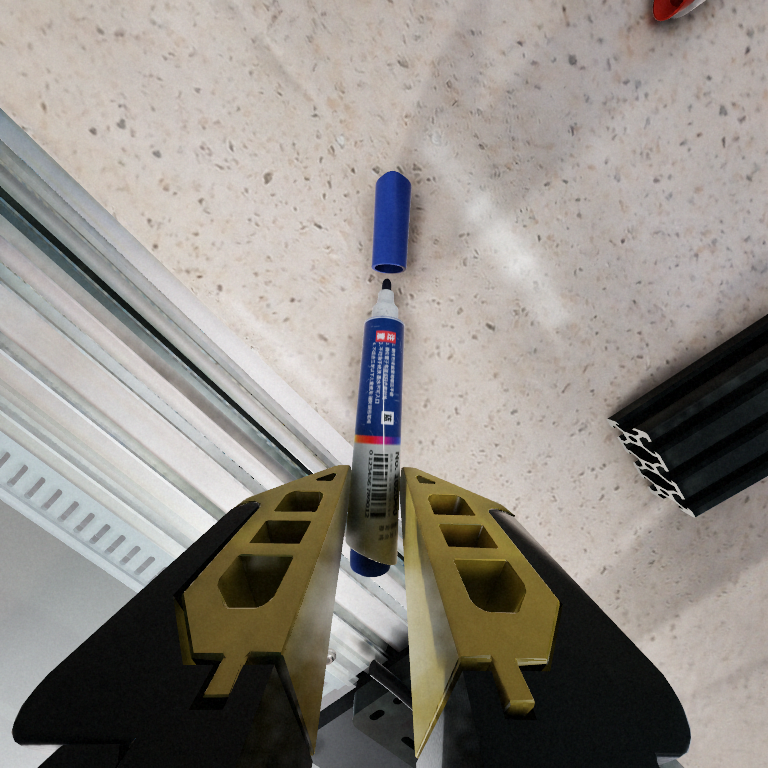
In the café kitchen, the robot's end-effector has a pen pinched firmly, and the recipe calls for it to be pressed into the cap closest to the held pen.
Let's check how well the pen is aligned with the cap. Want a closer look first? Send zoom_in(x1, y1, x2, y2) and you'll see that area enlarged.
zoom_in(340, 230, 450, 340)
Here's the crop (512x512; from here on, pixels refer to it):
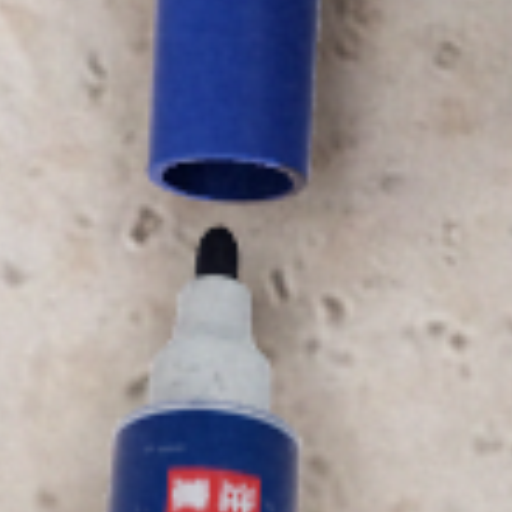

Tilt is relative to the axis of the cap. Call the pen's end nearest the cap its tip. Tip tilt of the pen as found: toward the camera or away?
As found, the tip is tilted 23° away from the camera.

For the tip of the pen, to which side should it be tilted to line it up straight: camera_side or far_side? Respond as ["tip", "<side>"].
["tip", "camera_side"]

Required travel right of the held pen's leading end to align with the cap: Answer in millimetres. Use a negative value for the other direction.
0.6

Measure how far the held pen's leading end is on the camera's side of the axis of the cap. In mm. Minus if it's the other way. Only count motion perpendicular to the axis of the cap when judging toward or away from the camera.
-6.4

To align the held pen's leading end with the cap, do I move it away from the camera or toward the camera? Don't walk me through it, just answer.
toward

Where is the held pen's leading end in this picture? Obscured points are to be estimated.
(219, 228)

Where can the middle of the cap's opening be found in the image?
(227, 181)

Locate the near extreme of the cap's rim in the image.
(228, 160)

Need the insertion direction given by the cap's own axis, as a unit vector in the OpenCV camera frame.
[0.06, -0.98, -0.19]

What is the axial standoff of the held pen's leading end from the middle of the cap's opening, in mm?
2.7

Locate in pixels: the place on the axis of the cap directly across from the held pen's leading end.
(225, 211)

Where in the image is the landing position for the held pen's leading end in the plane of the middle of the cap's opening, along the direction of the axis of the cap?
(220, 200)
